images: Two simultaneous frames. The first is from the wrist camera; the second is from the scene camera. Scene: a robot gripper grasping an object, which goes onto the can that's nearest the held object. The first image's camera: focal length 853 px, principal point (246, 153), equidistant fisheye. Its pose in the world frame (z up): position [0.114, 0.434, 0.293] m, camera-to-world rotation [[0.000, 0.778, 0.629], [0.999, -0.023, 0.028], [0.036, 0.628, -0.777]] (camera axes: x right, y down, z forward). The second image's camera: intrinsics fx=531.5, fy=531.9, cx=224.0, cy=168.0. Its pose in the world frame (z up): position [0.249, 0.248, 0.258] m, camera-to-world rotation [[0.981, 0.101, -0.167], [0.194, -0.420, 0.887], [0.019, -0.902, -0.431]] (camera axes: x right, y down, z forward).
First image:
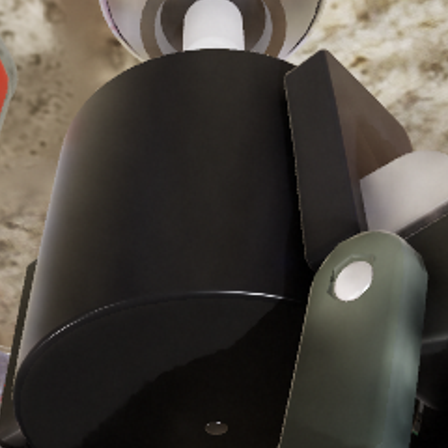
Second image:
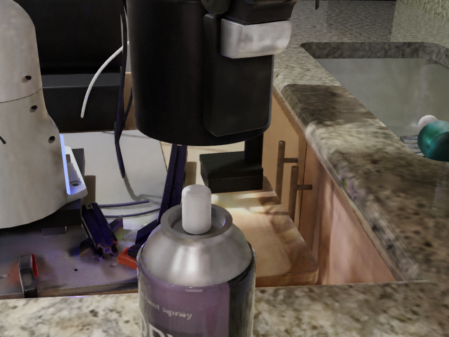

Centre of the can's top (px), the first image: (213, 66)
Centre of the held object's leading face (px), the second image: (203, 119)
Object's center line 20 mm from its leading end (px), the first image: (216, 270)
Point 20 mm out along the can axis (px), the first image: (214, 130)
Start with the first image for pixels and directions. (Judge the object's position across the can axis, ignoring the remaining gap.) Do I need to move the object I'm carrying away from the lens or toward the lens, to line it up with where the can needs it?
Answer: I need to move it toward the lens.
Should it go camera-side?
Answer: Yes.
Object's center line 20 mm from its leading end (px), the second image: (202, 67)
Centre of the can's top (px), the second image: (196, 189)
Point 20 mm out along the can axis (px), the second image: (196, 144)
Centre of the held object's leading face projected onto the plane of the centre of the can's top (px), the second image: (202, 190)
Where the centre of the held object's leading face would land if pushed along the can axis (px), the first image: (214, 77)
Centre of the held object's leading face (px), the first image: (216, 181)
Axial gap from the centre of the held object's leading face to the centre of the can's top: 30.4 mm
